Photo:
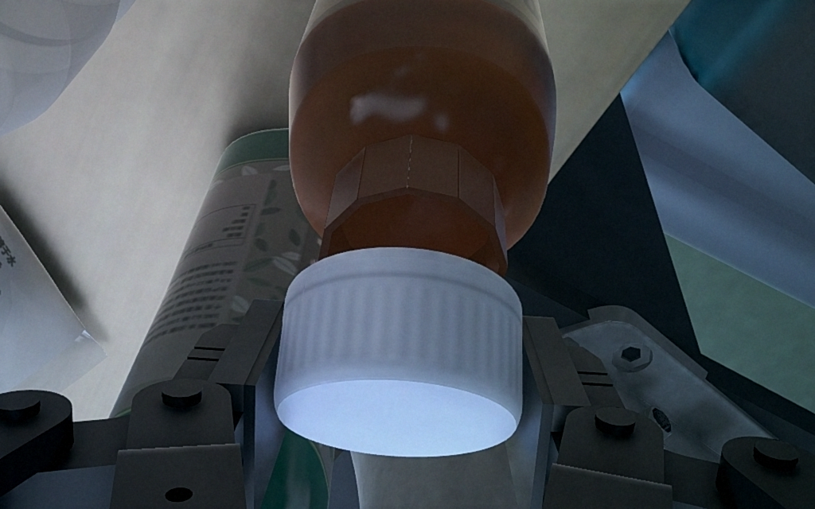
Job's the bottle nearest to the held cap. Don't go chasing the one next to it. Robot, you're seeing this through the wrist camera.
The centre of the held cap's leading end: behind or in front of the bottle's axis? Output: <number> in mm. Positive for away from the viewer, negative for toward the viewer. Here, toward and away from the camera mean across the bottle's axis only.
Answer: -0.2
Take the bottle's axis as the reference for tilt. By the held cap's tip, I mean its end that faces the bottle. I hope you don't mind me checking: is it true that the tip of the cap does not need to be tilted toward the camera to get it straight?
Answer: Yes
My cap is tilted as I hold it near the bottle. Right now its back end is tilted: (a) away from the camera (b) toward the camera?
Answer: a
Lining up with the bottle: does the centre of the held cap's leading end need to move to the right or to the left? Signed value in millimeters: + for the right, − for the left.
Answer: 0.8
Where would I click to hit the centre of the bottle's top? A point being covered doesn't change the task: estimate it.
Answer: [411, 267]
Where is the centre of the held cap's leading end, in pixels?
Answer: [404, 301]
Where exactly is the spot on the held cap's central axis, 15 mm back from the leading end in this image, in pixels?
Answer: [398, 386]
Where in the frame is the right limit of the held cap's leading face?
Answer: [520, 308]
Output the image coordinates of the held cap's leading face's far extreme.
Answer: [400, 346]
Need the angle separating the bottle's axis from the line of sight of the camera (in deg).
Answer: 38 degrees
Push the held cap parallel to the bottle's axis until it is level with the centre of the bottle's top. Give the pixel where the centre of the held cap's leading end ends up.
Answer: [406, 266]
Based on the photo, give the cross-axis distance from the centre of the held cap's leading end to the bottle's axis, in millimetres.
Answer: 0.8 mm
